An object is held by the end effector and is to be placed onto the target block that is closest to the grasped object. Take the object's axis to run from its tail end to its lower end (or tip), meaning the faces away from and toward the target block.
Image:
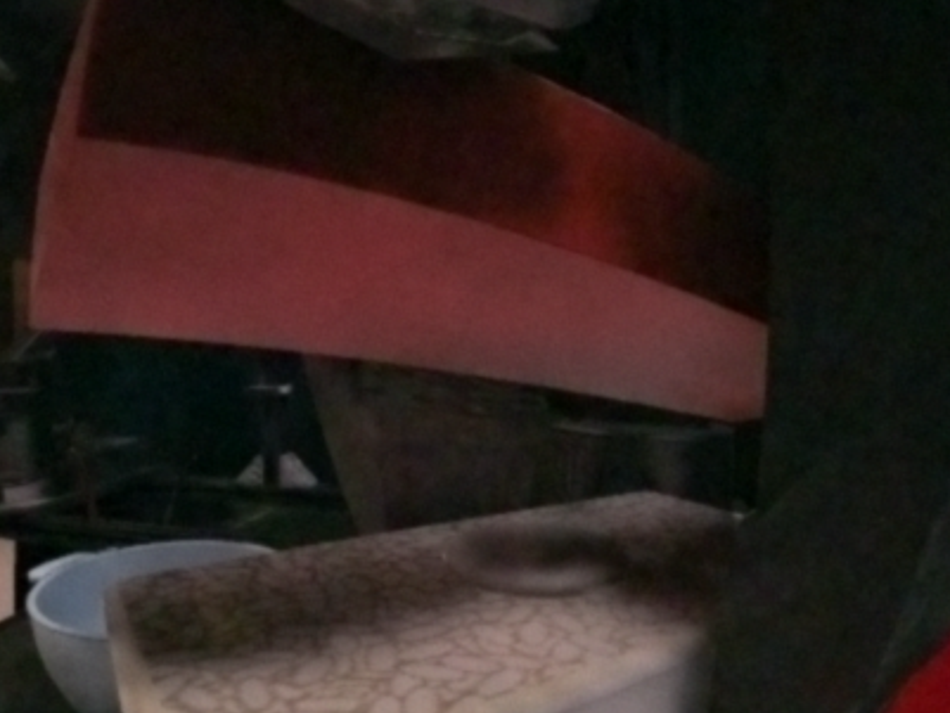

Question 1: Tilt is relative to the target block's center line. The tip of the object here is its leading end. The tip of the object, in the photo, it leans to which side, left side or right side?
right
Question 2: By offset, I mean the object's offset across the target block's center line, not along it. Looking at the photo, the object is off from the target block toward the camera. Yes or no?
Yes
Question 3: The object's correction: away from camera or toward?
Away from the camera.
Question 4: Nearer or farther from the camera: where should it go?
farther
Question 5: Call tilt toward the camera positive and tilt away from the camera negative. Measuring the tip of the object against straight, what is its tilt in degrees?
+17°
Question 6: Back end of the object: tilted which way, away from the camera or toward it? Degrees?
Away from the camera, 17°
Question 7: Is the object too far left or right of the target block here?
right
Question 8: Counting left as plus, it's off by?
-2.8 mm
